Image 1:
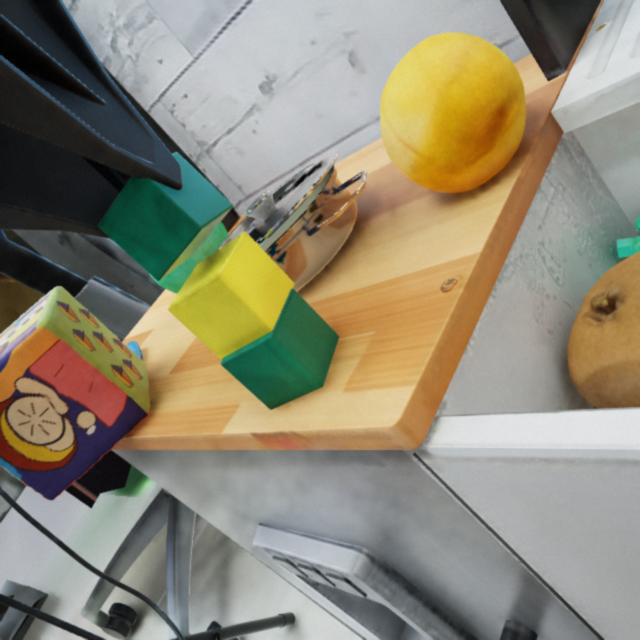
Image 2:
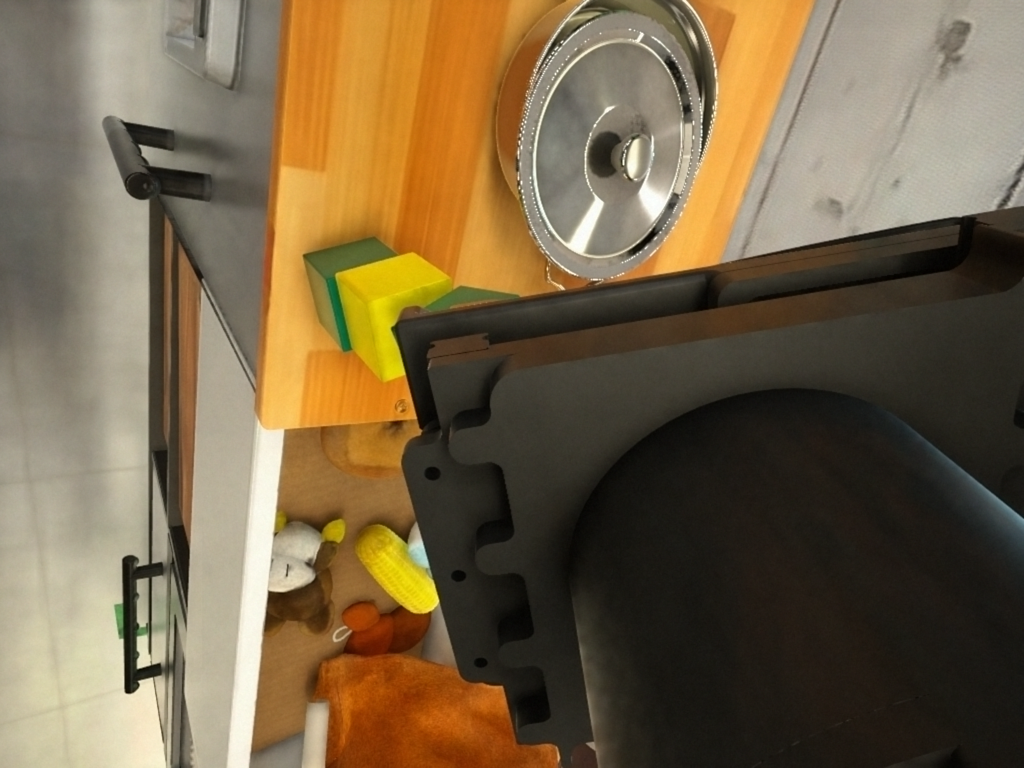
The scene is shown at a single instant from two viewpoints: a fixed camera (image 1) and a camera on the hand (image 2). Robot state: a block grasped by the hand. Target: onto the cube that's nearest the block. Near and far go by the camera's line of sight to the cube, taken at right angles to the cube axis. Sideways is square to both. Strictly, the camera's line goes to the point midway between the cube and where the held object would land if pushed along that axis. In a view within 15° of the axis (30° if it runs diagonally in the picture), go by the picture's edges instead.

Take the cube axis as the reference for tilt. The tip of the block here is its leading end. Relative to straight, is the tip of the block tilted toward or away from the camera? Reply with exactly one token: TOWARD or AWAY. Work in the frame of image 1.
TOWARD
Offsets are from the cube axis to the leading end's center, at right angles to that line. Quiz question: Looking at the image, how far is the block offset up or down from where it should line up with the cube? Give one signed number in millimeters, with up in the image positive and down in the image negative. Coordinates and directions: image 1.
+4.6 mm
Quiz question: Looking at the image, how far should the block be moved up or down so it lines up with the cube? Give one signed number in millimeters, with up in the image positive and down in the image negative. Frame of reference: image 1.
-4.6 mm
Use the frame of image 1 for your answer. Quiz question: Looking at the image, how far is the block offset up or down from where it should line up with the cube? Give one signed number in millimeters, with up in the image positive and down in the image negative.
+4.6 mm
